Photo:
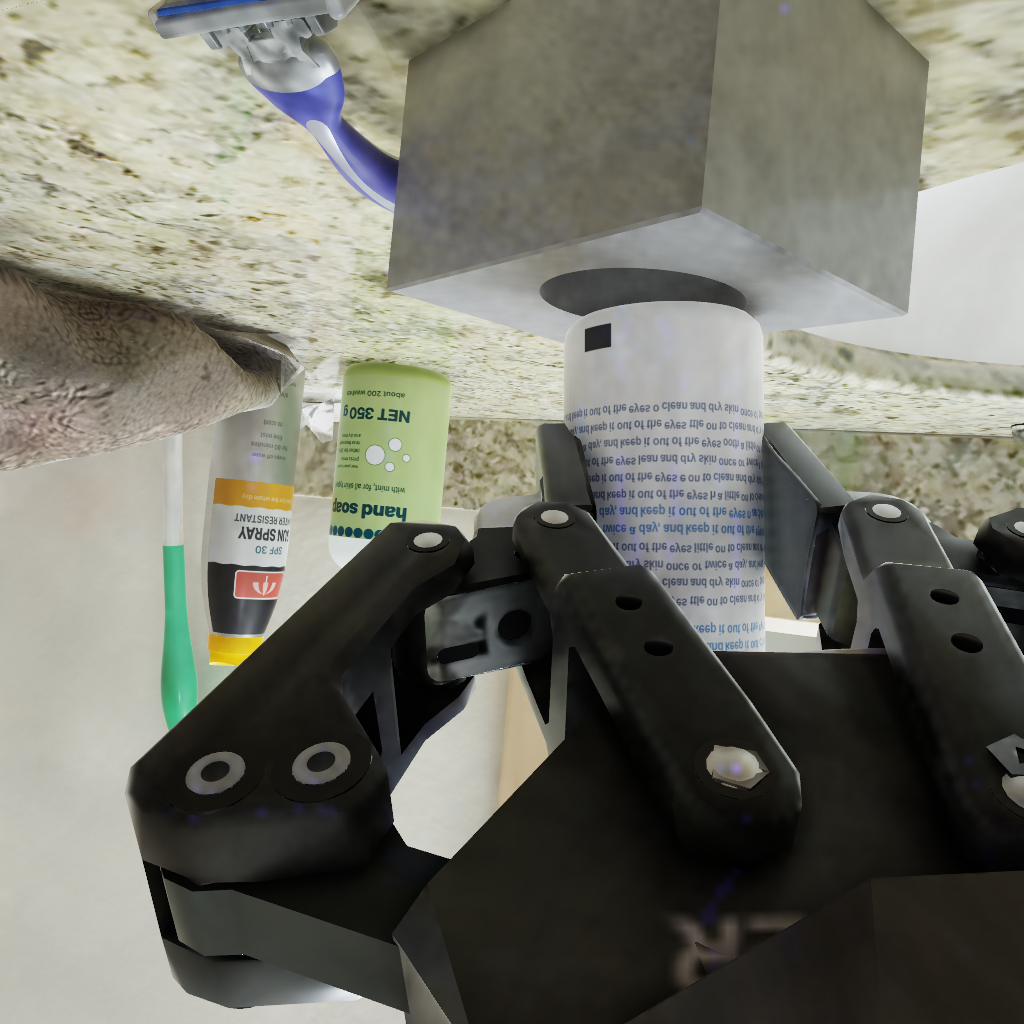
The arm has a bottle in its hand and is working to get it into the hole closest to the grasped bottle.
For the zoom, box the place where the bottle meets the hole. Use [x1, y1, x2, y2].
[370, 140, 870, 640]
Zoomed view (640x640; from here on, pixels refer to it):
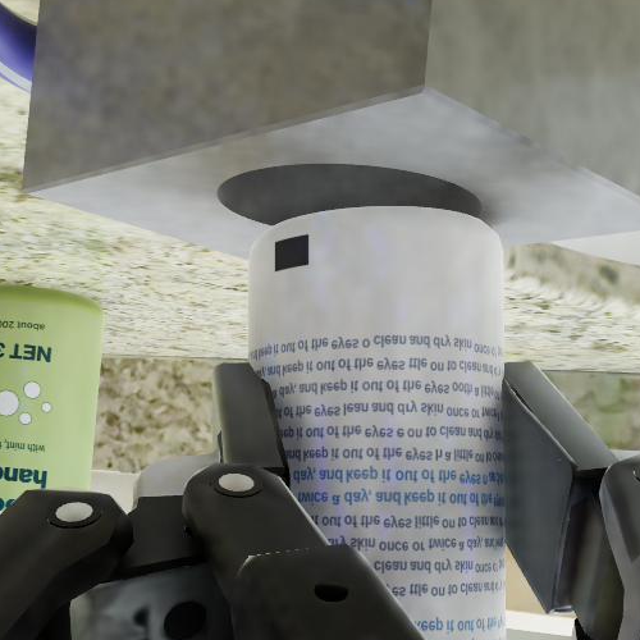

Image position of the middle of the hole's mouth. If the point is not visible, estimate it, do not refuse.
[347, 204]

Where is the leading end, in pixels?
[373, 233]

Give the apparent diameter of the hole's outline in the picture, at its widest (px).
266 px

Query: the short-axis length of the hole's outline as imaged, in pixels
72 px

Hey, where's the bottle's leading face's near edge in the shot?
[377, 200]

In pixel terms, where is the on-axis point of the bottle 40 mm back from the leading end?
[373, 499]

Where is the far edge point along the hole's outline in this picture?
[345, 236]

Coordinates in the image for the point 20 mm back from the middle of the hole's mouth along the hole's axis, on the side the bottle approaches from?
[334, 340]

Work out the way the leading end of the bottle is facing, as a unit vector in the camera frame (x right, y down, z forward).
[0.01, -1.00, 0.04]

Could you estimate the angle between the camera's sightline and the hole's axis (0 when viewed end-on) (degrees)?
75 degrees

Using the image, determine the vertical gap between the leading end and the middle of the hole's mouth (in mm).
2.7 mm

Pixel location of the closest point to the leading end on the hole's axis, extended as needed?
[345, 223]

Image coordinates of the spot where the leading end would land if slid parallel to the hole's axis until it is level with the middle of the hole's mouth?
[374, 215]

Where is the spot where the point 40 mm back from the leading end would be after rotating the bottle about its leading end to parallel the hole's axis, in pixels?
[349, 498]

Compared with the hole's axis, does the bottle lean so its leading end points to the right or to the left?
left

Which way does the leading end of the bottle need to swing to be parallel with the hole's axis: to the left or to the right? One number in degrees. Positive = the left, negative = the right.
-5

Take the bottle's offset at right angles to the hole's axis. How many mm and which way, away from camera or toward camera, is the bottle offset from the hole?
5.2 mm away from the camera.

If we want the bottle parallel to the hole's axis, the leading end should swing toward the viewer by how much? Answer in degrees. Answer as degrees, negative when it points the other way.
0
